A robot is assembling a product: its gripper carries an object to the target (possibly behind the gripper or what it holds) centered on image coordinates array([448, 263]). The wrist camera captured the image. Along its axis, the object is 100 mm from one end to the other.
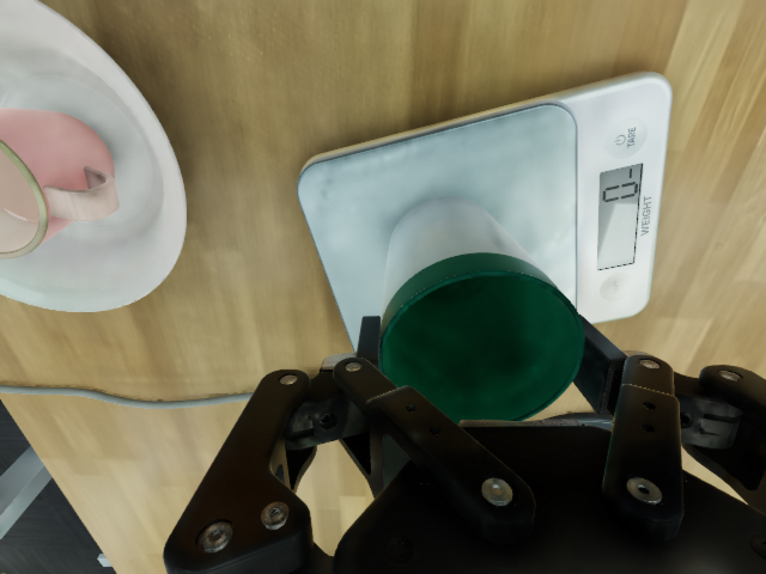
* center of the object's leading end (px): [443, 249]
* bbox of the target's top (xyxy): [285, 93, 578, 376]
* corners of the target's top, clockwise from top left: [285, 169], [578, 93], [578, 337], [362, 376]
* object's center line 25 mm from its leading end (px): [450, 269]
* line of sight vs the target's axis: 28°
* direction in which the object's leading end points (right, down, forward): [0.00, -0.49, 0.87]
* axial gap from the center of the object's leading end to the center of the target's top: 0.07 cm
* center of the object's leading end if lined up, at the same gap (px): [448, 263]
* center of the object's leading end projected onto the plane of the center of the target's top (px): [443, 249]

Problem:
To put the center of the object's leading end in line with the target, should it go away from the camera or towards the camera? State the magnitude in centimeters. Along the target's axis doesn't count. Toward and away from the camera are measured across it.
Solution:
away, 0.99 cm

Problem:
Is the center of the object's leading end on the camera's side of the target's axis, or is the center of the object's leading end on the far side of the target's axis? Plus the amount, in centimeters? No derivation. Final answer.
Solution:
camera's side, 0.99 cm

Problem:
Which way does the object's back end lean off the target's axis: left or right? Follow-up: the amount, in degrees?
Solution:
right, 1°

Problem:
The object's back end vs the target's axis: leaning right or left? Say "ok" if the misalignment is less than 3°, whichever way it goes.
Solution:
ok

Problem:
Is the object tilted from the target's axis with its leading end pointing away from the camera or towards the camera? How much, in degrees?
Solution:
away, 1°
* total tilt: 1°
